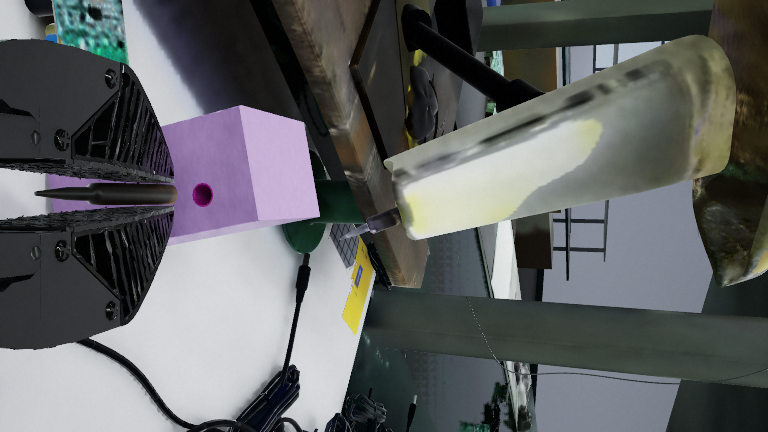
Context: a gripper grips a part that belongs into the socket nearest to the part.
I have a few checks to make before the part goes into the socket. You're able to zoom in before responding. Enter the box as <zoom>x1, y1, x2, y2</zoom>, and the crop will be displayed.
<zoom>90, 90, 240, 240</zoom>
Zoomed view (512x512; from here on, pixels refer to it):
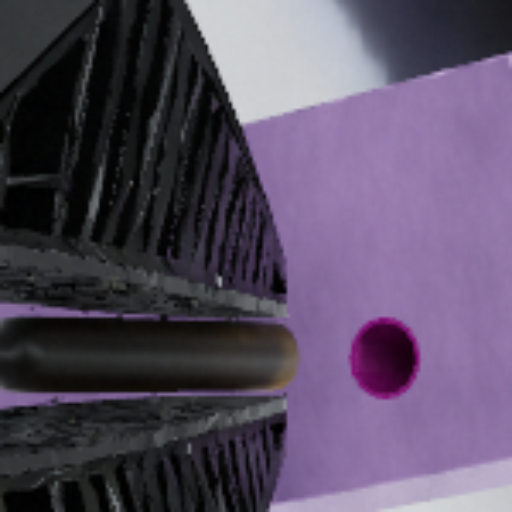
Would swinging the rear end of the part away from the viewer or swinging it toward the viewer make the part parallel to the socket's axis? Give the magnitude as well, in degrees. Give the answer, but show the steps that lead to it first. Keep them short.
If it were straight, the part would be seen about 37° from end-on
It's seen about 50° from end-on
Its rear end leans 50 - 37 = 13° away from the viewer, so its leading end points toward the viewer
So: 13° toward
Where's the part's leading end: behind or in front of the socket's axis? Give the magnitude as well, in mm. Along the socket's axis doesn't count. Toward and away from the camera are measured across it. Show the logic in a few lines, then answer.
Leading end at [277, 356], socket at [384, 358]
Gap along the axis ≈ 14.8 mm
Pushed straight in, it lands at [368, 357]
Its miss has a component of 16.3 px away from the viewer
Scale that way ≈ 8.32 px/mm
Offset = 16.3 / 8.32 = 2.0 mm
So: 2.0 mm behind
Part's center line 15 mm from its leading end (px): [142, 355]
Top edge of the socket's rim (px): [384, 322]
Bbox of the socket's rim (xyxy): [354, 322, 415, 394]
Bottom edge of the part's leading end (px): [277, 391]
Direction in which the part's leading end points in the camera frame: [0.52, -0.02, 0.85]
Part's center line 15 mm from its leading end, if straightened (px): [171, 354]
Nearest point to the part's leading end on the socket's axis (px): [294, 357]
